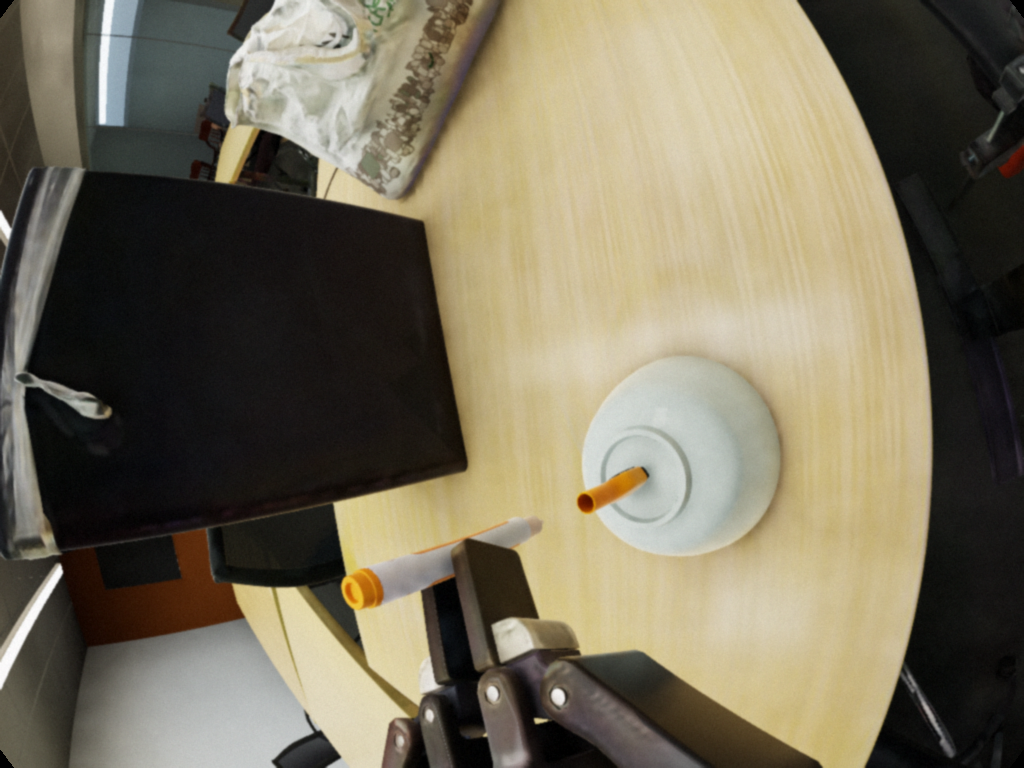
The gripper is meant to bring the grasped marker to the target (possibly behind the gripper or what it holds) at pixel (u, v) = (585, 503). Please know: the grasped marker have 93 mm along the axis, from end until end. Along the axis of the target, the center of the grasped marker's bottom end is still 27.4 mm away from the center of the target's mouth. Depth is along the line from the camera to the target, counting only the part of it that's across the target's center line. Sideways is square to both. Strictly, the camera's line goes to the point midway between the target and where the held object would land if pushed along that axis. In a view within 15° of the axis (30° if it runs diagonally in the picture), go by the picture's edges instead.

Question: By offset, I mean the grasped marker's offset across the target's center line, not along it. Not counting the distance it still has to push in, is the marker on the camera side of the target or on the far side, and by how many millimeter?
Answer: On the far side, 2.2 mm.
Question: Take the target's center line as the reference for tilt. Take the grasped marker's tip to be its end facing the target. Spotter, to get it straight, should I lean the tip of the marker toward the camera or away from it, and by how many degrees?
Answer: Toward the camera, 14°
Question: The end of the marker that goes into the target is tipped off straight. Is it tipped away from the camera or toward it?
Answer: away
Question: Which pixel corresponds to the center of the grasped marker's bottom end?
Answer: (542, 521)
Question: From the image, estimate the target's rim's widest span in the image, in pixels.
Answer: 20 px
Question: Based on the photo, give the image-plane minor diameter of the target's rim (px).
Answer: 16 px
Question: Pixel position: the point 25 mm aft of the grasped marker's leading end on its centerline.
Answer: (508, 536)
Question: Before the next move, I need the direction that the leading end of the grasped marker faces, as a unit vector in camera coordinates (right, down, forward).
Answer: [0.53, 0.06, 0.85]
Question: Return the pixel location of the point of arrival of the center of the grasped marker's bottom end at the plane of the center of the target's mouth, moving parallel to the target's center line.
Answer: (581, 504)
